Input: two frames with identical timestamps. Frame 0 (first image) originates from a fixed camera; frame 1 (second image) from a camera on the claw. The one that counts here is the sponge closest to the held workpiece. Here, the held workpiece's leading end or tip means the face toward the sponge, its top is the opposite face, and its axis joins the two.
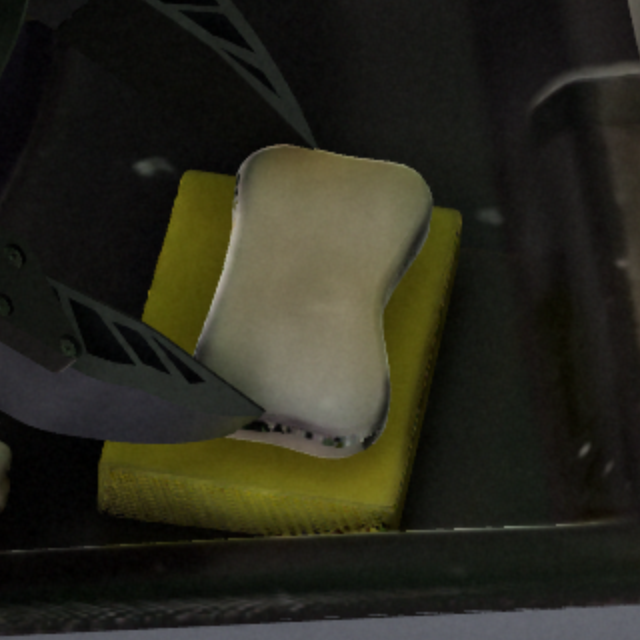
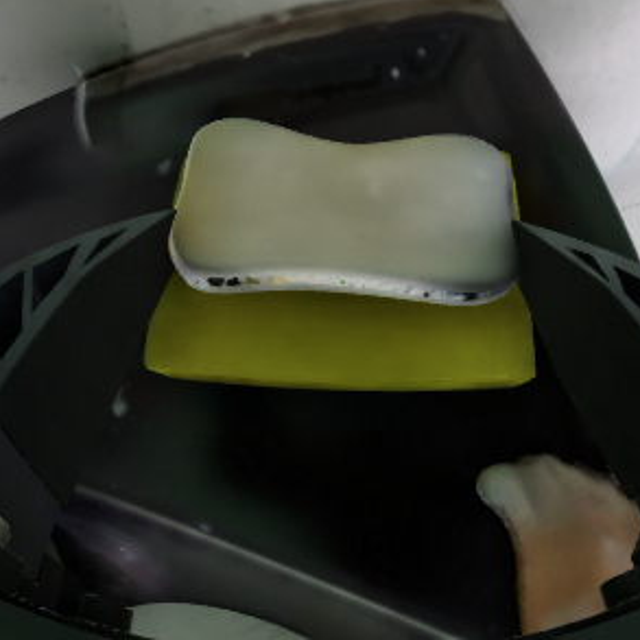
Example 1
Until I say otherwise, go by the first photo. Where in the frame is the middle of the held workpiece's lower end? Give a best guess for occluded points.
(307, 321)
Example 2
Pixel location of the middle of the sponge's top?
(286, 332)
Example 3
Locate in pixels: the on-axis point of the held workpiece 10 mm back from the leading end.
(310, 293)
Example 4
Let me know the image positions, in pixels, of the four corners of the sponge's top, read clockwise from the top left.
(180, 165), (469, 204), (396, 507), (96, 465)
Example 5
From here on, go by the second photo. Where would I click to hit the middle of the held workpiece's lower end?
(350, 221)
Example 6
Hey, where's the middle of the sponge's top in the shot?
(335, 254)
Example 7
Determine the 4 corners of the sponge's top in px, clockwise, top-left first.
(181, 149), (510, 149), (538, 380), (140, 370)
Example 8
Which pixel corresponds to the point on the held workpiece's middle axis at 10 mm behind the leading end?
(353, 201)
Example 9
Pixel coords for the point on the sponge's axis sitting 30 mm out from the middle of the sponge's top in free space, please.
(325, 203)
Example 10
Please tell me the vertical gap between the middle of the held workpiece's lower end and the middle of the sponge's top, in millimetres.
8.9 mm
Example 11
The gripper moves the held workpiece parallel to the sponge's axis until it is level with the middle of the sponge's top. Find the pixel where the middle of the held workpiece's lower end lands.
(352, 235)
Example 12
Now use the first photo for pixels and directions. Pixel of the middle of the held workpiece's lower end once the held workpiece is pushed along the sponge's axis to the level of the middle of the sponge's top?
(306, 348)
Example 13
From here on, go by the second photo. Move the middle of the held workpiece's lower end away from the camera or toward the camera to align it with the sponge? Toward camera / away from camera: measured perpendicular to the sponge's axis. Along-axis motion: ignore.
toward
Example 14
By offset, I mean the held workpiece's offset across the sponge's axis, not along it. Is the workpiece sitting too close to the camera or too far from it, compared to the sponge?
Too far
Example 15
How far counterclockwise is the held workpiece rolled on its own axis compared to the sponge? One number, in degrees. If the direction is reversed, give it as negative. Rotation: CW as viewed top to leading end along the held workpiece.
0.3
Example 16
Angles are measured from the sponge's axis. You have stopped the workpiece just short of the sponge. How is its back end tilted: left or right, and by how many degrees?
Right, 6.4°
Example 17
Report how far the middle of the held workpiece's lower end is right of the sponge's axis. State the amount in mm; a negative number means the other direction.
5.3
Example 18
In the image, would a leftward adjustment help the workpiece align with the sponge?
Yes
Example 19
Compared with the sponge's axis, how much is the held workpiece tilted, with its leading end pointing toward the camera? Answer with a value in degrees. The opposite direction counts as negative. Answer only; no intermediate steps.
3.3
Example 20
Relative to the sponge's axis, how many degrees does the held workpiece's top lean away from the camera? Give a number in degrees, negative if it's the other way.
3.3
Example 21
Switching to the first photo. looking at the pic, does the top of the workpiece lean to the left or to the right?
right
